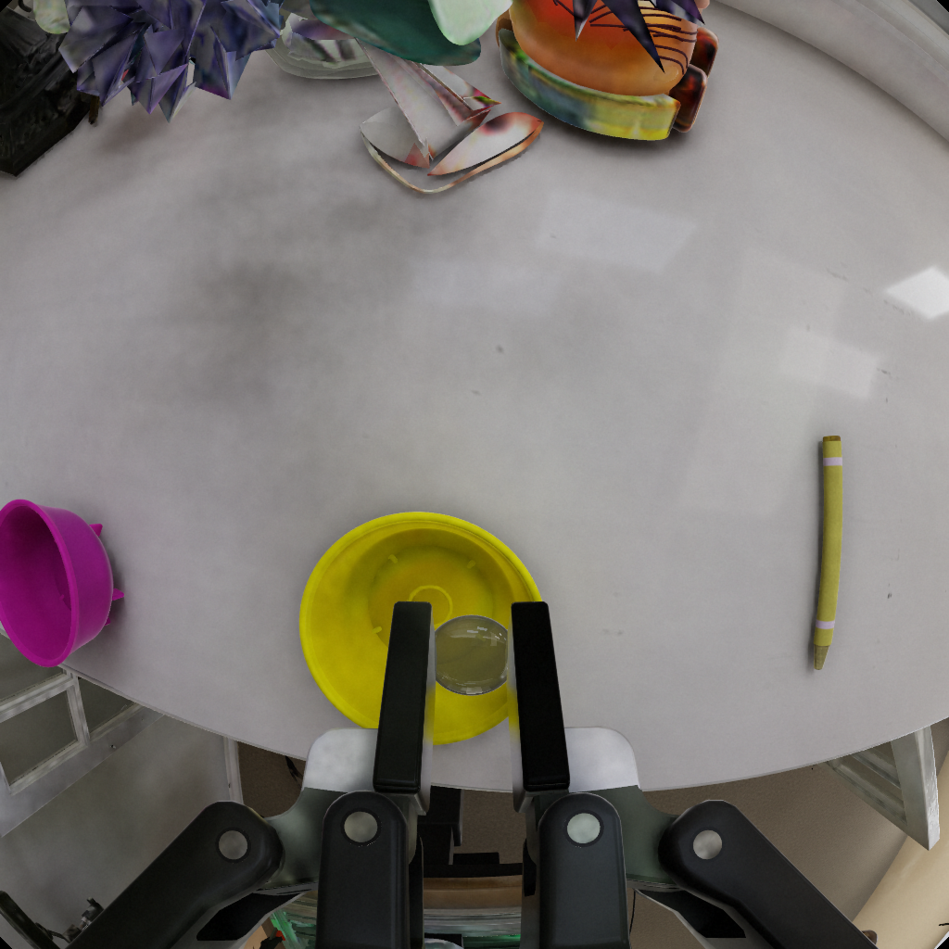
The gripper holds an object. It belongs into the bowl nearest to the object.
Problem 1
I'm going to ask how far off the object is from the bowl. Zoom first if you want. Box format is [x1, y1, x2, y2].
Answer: [160, 240, 740, 820]
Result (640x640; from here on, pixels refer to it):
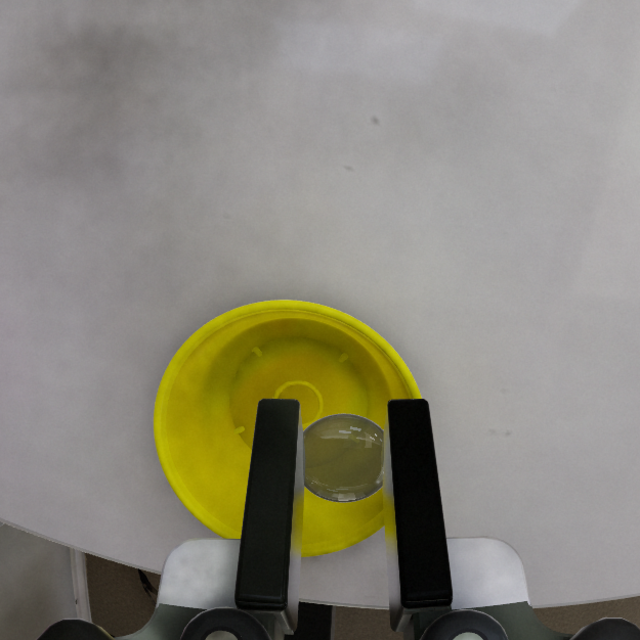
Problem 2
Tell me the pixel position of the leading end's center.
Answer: [343, 451]
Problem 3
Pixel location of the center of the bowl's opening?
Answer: [286, 440]
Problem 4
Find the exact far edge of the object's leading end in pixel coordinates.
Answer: [337, 489]
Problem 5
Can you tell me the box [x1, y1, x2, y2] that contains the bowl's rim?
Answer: [160, 309, 418, 551]
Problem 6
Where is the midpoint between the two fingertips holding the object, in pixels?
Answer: [344, 432]
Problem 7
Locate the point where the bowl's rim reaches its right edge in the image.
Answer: [417, 456]
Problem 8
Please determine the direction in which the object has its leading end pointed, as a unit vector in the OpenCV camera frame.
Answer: [-0.02, -0.14, 0.99]
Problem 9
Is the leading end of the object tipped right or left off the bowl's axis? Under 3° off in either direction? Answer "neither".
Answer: neither
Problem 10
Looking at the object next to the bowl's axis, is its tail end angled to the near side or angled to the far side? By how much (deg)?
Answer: far side, 10°
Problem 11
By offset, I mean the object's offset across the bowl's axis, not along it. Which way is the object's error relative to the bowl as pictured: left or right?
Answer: Right
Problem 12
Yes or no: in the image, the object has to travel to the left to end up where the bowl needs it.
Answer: Yes
